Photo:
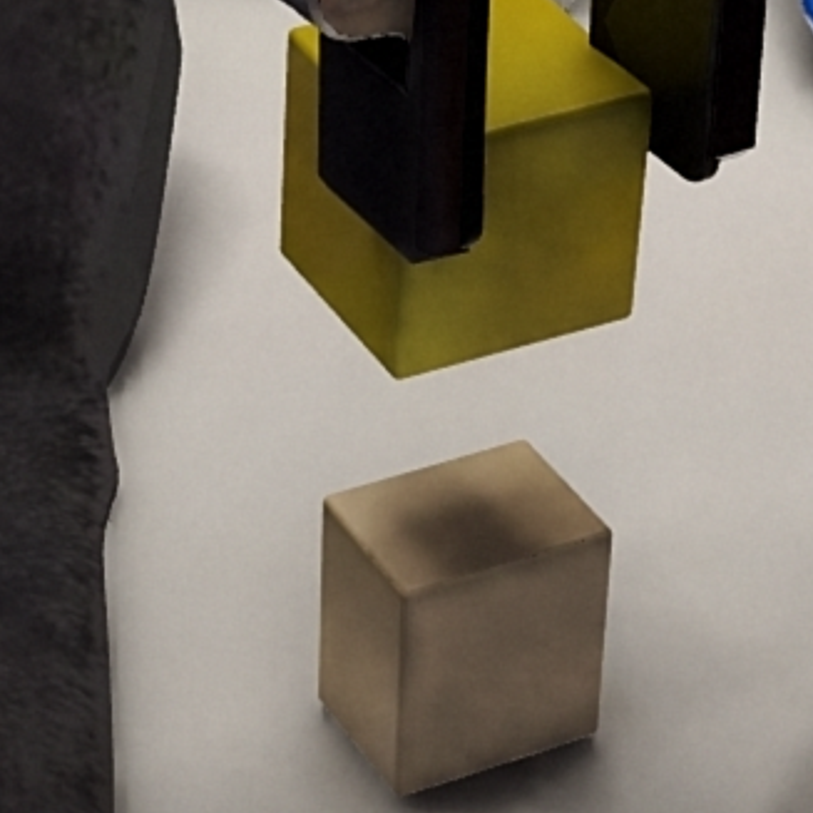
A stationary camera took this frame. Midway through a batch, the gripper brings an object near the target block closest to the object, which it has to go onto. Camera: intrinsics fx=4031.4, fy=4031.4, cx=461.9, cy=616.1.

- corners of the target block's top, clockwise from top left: [317, 493], [525, 433], [618, 529], [405, 593]
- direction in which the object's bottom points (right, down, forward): [-0.03, 0.80, 0.60]
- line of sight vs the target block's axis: 55°
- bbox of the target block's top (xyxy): [317, 433, 618, 593]
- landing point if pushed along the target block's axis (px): [451, 494]
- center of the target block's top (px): [467, 511]
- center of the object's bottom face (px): [454, 286]

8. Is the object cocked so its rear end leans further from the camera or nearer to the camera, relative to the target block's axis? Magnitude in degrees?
nearer, 1°

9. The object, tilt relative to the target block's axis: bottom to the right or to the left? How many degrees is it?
left, 1°

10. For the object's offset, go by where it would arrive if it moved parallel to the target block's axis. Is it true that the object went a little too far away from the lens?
Yes

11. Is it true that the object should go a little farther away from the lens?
No
